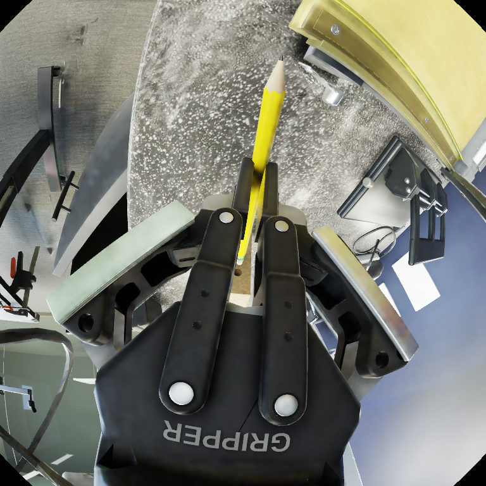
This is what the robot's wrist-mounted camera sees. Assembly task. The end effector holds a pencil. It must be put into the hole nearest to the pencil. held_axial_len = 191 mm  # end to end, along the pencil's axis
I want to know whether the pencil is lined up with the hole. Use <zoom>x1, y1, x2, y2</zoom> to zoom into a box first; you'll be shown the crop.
<zoom>190, 190, 290, 290</zoom>
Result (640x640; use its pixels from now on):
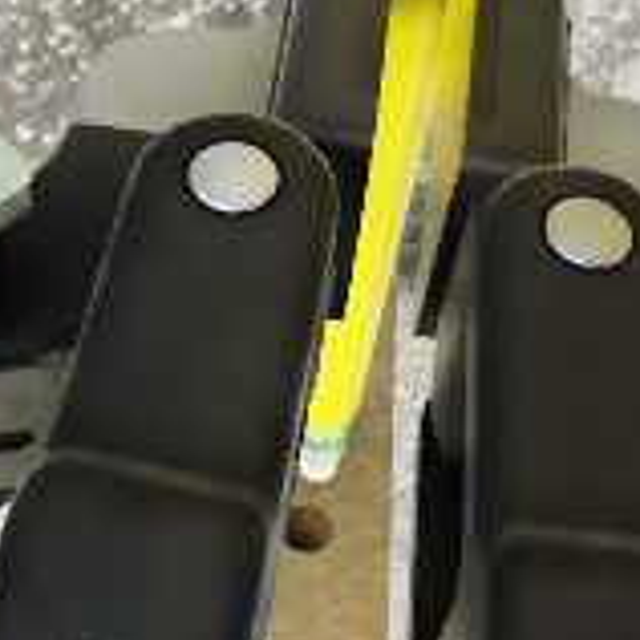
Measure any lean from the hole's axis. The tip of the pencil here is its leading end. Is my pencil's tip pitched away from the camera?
Yes.
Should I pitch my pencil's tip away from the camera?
No.
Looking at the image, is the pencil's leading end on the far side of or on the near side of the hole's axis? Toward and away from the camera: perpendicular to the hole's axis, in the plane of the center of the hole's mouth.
far side
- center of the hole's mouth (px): (306, 529)
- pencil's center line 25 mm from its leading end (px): (330, 403)
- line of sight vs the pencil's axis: 21°
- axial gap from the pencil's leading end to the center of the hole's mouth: 15.7 mm
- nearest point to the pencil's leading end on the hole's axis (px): (315, 481)
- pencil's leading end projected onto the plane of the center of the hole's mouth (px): (307, 513)
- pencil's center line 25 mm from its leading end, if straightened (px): (335, 374)
